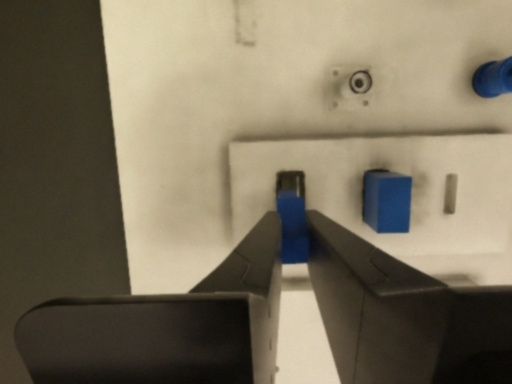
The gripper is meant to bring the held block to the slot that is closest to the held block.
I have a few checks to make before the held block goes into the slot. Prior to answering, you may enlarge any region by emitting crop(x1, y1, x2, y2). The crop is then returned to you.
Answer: crop(210, 150, 350, 290)
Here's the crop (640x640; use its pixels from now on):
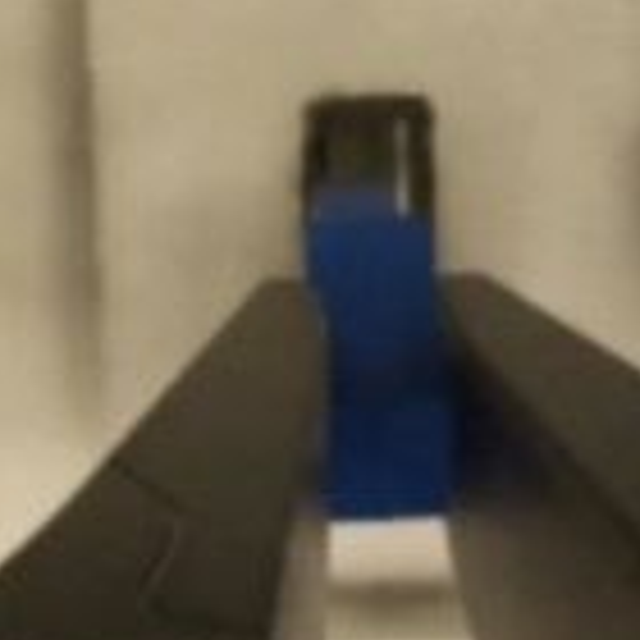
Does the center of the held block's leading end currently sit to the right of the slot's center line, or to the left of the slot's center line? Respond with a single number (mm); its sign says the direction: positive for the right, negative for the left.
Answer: -2
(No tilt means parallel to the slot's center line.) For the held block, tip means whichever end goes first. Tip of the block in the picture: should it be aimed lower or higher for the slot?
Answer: lower
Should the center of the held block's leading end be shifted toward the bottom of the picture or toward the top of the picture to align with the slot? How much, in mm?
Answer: up, 2 mm
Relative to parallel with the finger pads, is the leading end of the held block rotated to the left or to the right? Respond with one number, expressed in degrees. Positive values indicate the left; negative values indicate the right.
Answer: 0
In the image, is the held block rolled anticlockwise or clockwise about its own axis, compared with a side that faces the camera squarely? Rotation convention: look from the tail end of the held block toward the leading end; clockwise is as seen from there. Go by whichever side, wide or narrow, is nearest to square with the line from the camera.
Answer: clockwise
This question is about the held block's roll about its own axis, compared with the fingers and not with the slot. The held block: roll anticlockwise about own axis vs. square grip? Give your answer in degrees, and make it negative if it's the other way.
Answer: 1
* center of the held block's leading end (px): [355, 280]
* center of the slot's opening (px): [368, 226]
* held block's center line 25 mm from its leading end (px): [384, 449]
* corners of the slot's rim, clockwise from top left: [325, 122], [409, 120], [411, 328], [329, 330]
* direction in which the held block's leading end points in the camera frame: [0.01, -0.41, 0.91]
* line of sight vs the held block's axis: 28°
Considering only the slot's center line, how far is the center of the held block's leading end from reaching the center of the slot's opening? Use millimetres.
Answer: Unclear from nearly end-on: probably 3 to 18 mm. A side view would help.
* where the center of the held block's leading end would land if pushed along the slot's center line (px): [346, 251]
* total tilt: 14°
